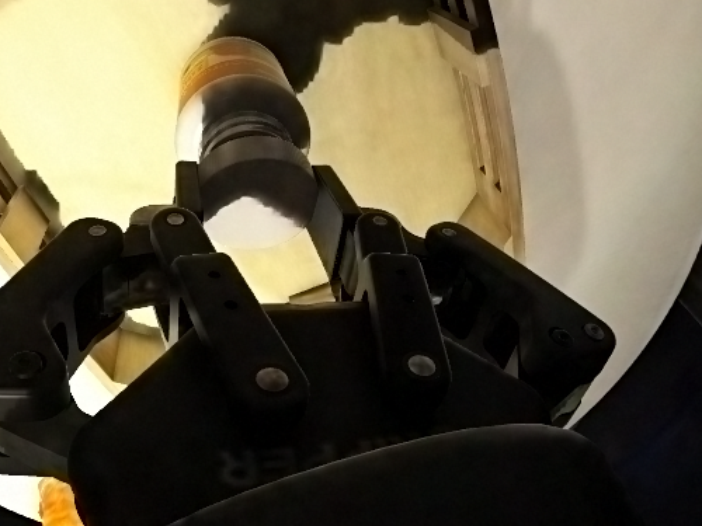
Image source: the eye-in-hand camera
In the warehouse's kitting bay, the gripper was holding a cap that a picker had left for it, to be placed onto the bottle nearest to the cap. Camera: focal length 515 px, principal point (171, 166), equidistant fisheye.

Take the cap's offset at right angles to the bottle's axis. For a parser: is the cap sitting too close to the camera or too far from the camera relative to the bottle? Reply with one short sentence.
It is too close to the camera.
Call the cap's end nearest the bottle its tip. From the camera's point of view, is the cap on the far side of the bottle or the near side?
The near side
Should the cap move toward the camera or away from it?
away
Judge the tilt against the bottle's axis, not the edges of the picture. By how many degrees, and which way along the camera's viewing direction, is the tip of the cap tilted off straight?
11.4° toward the camera
